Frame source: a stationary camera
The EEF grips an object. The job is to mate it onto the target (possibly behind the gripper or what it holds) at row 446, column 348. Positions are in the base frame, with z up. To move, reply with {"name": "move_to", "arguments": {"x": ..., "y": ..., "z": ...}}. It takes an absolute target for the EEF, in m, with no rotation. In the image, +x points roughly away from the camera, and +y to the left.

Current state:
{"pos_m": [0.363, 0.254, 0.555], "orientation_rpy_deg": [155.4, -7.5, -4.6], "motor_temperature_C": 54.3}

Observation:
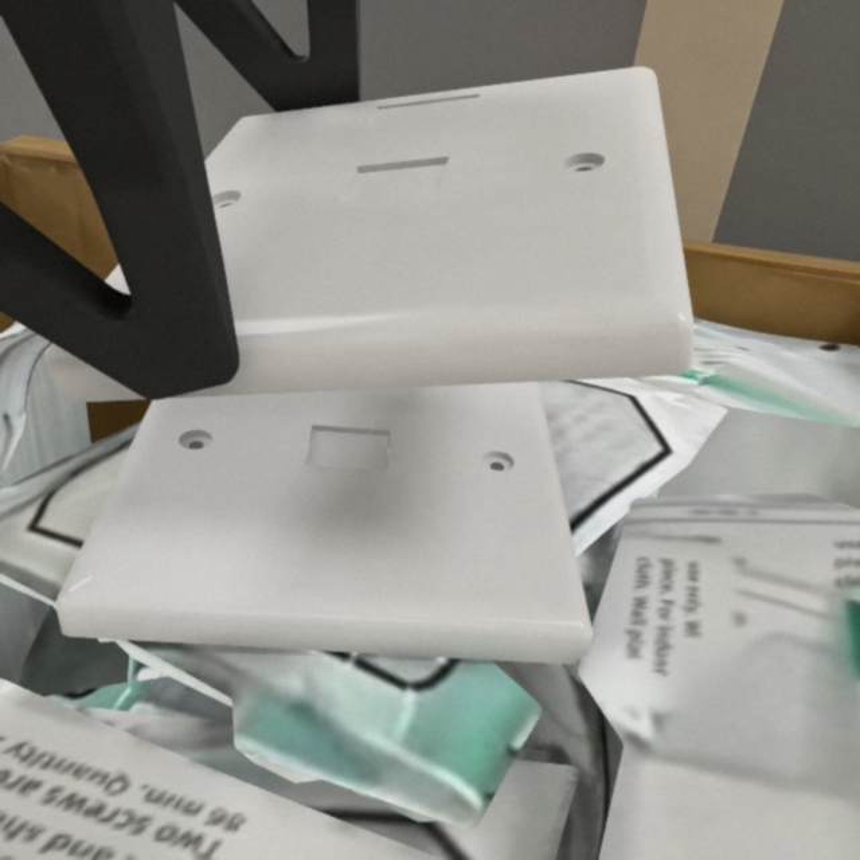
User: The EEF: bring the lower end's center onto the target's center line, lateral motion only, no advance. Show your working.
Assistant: Now at [0.363, 0.254, 0.555]
Move by [0.000, 0.008, 0.000]
x: 0.363 + 0.000 = 0.363
y: 0.254 + 0.008 = 0.262
z: 0.555 + 0.000 = 0.555
Answer: {"name": "move_to", "arguments": {"x": 0.363, "y": 0.262, "z": 0.555}}
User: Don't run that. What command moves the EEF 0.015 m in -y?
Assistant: {"name": "move_to", "arguments": {"x": 0.363, "y": 0.239, "z": 0.555}}
